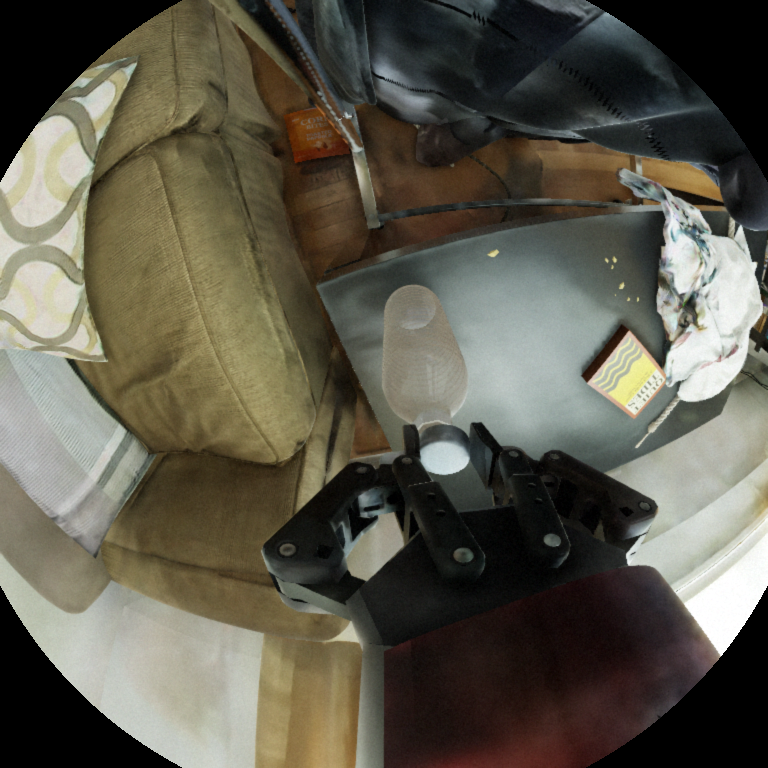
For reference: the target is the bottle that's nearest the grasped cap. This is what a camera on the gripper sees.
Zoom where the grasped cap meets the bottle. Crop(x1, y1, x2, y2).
crop(400, 400, 500, 500)
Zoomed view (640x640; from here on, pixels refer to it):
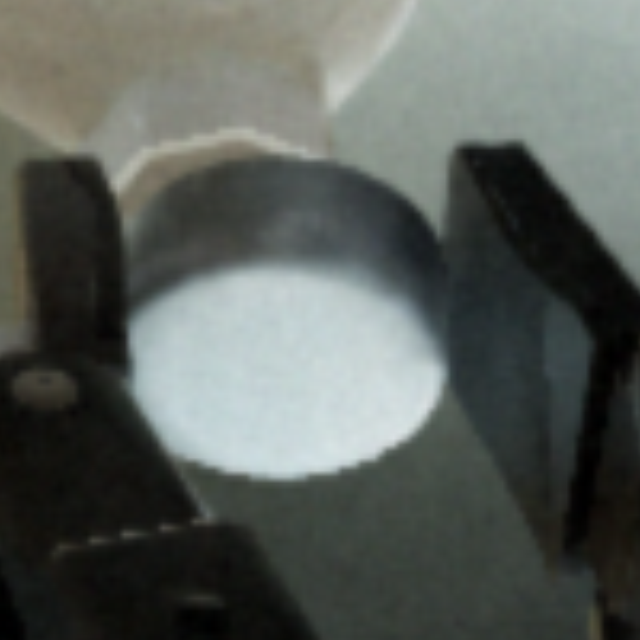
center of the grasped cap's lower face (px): (281, 272)
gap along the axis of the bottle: 5 mm
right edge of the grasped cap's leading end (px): (445, 263)
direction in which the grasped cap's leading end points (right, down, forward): [0.20, -0.57, 0.79]
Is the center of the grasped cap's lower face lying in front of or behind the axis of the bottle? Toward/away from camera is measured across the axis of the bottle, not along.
behind
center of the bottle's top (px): (216, 224)
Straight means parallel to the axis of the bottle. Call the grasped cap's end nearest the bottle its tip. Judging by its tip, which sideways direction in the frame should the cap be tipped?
Left
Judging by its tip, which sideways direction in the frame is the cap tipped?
Right
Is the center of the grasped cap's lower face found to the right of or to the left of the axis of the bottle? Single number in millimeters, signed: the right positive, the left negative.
5
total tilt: 11°
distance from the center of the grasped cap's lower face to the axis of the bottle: 6 mm
